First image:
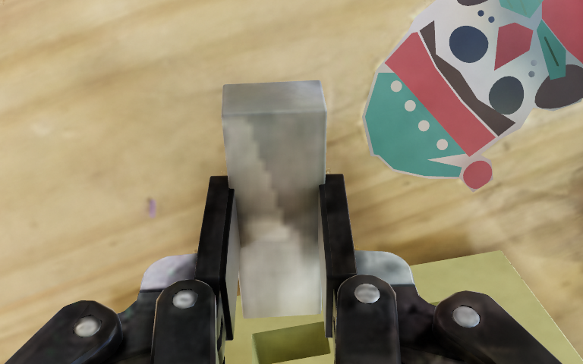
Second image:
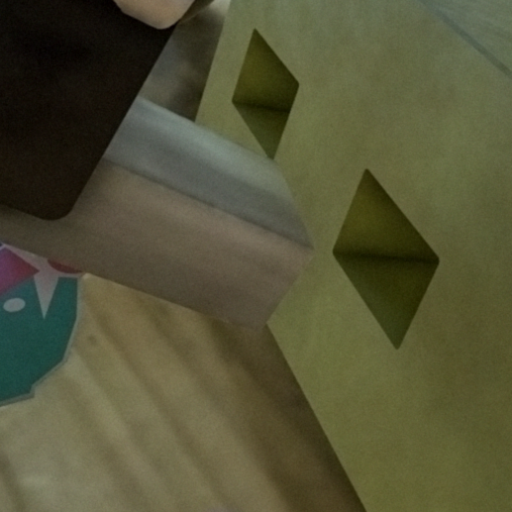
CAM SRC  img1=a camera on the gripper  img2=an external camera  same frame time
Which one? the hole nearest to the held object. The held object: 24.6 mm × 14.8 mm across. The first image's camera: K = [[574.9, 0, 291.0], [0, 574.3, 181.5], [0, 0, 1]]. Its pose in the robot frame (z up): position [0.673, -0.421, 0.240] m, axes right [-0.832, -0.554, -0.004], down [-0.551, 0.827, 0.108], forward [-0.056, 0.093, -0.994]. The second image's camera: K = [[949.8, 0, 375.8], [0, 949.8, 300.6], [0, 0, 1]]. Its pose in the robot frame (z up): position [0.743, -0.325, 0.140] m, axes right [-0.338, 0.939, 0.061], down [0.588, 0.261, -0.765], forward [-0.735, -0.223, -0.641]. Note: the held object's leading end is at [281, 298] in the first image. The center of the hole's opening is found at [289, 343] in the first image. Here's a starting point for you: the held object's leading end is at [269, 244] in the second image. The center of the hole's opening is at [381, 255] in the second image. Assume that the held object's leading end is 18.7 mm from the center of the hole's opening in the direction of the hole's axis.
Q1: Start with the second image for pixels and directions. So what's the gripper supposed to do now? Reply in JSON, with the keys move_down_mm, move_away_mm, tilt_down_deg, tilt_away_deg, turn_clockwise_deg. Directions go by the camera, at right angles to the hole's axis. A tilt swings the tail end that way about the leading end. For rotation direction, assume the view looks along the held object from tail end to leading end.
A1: {"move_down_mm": 0.1, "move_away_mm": -0.1, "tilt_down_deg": 15, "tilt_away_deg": 1, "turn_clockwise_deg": -1}
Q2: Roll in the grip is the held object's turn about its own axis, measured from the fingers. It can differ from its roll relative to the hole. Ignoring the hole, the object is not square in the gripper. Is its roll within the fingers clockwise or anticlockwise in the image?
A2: Anticlockwise
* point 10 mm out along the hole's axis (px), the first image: [285, 319]
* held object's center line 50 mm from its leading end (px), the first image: [276, 178]
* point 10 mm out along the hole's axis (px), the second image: [323, 250]
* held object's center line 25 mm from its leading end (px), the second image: [104, 175]
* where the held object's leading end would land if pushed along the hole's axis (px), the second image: [380, 254]
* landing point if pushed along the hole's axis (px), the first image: [290, 343]
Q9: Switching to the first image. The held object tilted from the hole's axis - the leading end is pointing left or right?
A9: left
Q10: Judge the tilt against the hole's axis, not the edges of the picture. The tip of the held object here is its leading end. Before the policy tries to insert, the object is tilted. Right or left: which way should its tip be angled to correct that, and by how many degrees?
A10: Right, 6 degrees
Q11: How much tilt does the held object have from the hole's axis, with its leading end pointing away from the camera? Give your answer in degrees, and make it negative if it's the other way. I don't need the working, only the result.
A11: 14
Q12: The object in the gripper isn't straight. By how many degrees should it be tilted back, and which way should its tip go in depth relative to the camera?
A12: 14°, tip toward the camera
